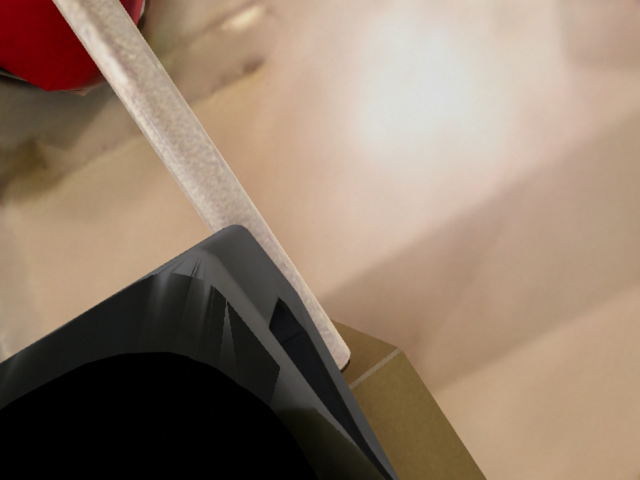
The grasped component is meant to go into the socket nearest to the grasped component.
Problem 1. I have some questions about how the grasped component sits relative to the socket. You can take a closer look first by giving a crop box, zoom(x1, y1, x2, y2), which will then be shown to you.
zoom(280, 310, 400, 430)
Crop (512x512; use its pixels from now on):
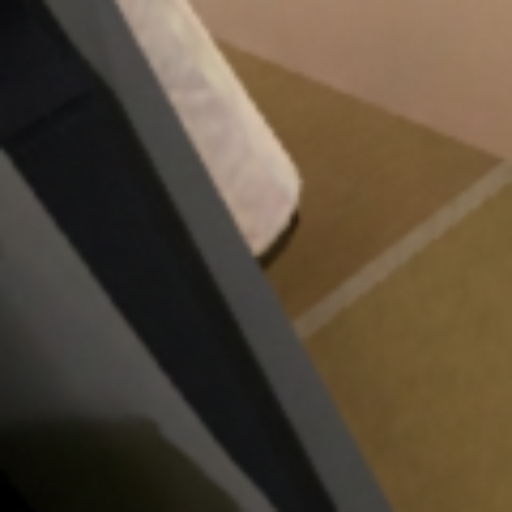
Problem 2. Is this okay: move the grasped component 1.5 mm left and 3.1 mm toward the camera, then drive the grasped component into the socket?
No. That move goes the wrong way. Tilt the grasped component's back end 5 deg away from the camera, pivoting on its leading end. Shift the grasped component 1.5 mm left and 3.1 mm away from the camera. Then push it straight in.
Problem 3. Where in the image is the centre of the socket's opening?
(194, 278)
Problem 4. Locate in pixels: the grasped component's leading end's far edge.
(199, 209)
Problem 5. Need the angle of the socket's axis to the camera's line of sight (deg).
72 deg
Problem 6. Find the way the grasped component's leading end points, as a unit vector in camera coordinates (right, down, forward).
[0.53, 0.82, 0.23]
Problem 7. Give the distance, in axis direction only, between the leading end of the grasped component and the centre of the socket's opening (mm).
1.5 mm
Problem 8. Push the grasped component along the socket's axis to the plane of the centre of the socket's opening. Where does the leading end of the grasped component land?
(246, 277)
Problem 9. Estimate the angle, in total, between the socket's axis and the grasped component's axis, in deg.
5 deg
